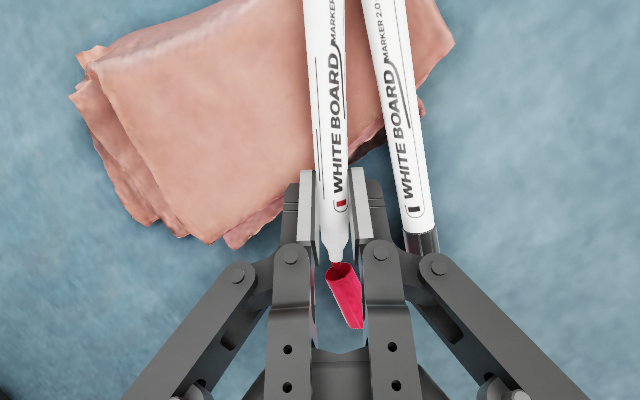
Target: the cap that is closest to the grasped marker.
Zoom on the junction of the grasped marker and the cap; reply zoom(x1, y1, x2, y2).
zoom(280, 210, 380, 310)
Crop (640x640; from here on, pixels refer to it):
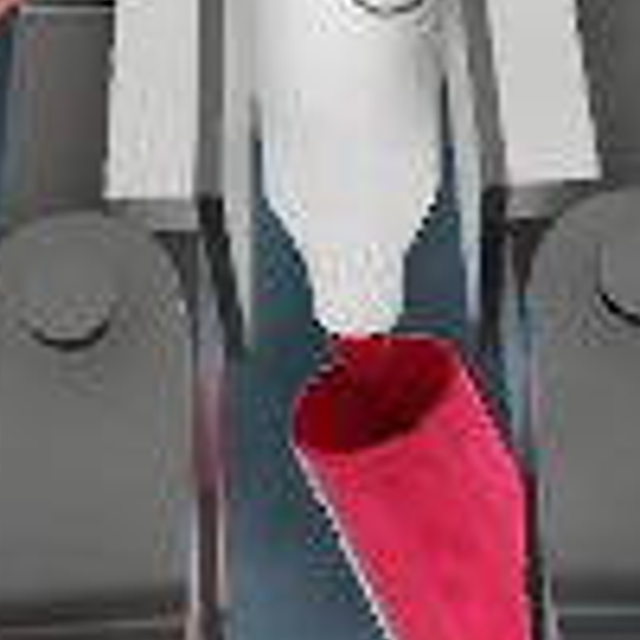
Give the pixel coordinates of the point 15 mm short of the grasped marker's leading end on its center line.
(353, 209)
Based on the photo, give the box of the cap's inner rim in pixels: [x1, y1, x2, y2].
[295, 340, 449, 452]
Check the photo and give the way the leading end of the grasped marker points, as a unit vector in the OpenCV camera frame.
[0.06, 0.92, 0.38]
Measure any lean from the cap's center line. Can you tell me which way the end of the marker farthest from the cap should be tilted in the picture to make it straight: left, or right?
Left
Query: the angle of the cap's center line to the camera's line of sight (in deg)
58
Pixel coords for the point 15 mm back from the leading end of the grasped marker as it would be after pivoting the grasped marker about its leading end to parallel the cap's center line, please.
(283, 222)
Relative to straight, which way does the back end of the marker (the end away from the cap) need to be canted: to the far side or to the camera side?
Far side
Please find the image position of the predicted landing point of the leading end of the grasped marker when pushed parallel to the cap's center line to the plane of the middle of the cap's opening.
(369, 394)
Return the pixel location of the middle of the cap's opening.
(371, 395)
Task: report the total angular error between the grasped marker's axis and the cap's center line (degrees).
20
